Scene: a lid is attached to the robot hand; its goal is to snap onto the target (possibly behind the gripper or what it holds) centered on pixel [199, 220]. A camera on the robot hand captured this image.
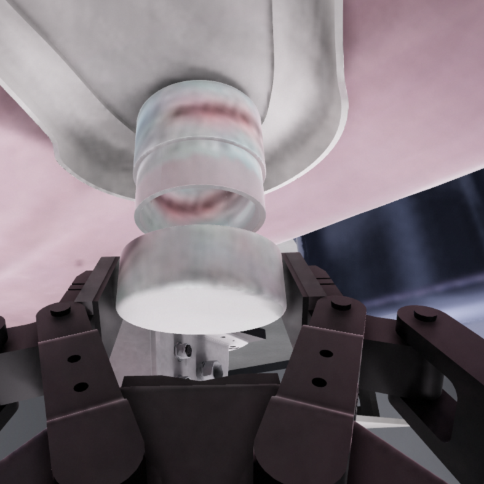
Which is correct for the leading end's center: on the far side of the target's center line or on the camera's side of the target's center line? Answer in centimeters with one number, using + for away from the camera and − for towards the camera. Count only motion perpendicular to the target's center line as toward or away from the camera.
+0.7

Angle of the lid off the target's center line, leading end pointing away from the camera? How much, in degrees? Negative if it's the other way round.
0

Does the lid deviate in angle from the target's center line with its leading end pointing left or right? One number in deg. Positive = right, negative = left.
0
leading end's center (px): (200, 261)
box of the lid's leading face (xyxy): [120, 224, 281, 287]
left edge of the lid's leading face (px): (121, 261)
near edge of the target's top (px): (199, 185)
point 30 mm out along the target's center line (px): (201, 305)
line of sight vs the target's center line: 62°
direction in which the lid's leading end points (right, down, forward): [0.00, -0.88, 0.48]
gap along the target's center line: 1.2 cm
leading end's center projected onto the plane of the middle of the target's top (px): (200, 230)
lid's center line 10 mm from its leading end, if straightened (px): (201, 288)
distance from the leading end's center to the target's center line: 0.7 cm
